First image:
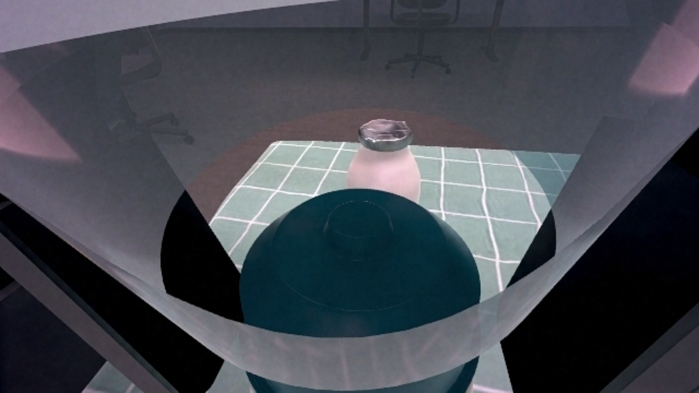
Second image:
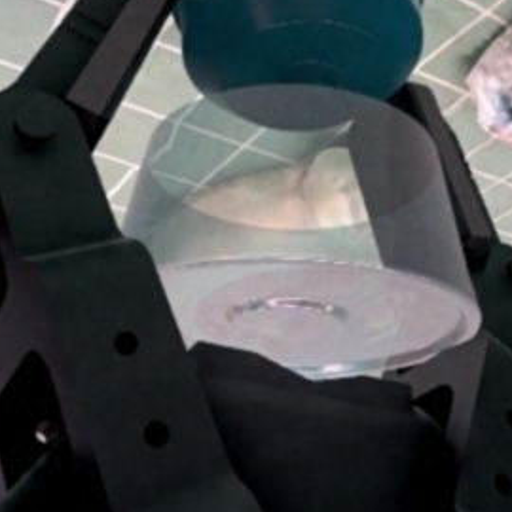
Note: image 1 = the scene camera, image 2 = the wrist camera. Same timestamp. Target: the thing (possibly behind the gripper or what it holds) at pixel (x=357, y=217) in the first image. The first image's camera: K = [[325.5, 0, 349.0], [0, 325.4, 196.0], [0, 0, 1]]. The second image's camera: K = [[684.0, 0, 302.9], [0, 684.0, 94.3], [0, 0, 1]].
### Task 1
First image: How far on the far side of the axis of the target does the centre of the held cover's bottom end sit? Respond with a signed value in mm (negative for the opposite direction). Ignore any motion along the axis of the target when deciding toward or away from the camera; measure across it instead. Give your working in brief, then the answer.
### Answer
The first image: leading end at [351, 191], target at [357, 217]
The second image: leading end at [292, 169], target at [307, 101]
Let g be the gap along the axis, d the offset away from the first image's camera, and s the offset to the right in the first image
s ≈ -0.8 mm
In the first image it looks 3.4 mm out along the axis: 0.77 g + 0.64 d + 0.01 s = 3.4
In the second image it looks 10.9 mm out along the axis: 0.79 g - 0.56 d + 0.27 s = 10.9
Solving: g = 9.6 mm, d = -6.3 mm
Answer: -6.3
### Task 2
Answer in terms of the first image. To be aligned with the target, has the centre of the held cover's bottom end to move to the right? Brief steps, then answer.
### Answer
Leading end at [351, 191], target at [357, 217]
Gap along the axis ≈ 9.7 mm
Pushed straight on, it lands at [353, 244]
Its miss has a component of 5.3 px to the left
Scale that way ≈ 6.35 px/mm
Offset = 5.3 / 6.35 = 0.8 mm
Answer: Yes
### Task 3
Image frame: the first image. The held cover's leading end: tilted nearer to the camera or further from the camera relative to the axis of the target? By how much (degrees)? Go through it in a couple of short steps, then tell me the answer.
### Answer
If it were straight, the held cover would be seen about 55° from end-on
It's seen about 50° from end-on
Its back end leans 55 - 50 = 5° nearer to the camera, so its leading end points further from the camera
Answer: Further, 5°
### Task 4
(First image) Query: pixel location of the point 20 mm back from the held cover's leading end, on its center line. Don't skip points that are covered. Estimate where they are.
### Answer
[335, 25]
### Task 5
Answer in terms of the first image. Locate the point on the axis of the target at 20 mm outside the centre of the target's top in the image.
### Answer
[356, 97]
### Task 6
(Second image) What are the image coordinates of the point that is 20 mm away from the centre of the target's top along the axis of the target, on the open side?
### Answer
[317, 205]
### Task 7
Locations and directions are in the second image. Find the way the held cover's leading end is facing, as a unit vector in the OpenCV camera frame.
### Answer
[0.02, -0.82, 0.58]
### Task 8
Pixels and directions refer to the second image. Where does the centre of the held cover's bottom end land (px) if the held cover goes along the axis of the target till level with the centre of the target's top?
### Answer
[289, 122]
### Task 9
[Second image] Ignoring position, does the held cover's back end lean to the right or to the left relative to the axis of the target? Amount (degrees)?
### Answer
Left, 5°
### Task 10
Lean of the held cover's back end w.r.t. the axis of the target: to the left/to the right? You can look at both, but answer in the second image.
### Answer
Left
